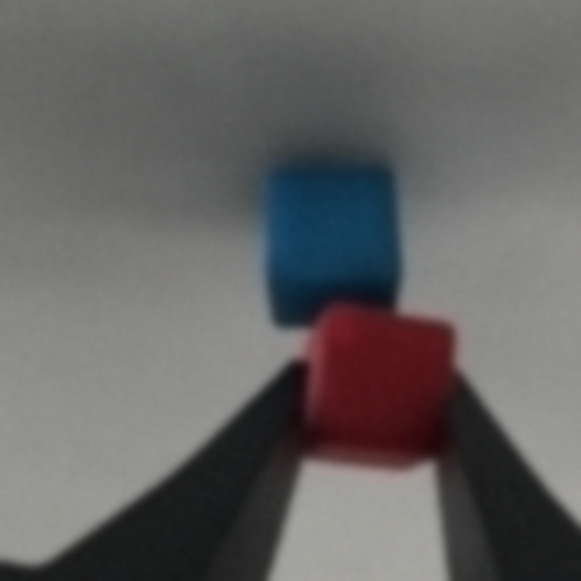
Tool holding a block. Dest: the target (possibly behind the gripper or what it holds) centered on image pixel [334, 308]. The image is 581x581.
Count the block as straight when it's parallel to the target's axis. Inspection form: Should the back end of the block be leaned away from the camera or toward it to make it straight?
The back end should be leaned 5° toward the camera.

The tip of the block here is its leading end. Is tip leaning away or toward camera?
toward

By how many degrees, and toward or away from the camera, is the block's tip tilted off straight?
5 degrees, toward the camera.

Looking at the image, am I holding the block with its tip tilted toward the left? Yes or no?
No

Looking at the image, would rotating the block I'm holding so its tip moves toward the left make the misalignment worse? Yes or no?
No

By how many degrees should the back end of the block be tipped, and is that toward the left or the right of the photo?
7°, toward the right.

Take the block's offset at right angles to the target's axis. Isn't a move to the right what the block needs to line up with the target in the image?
No

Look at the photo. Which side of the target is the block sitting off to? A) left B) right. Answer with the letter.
B

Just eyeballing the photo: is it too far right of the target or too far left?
It's too far right.
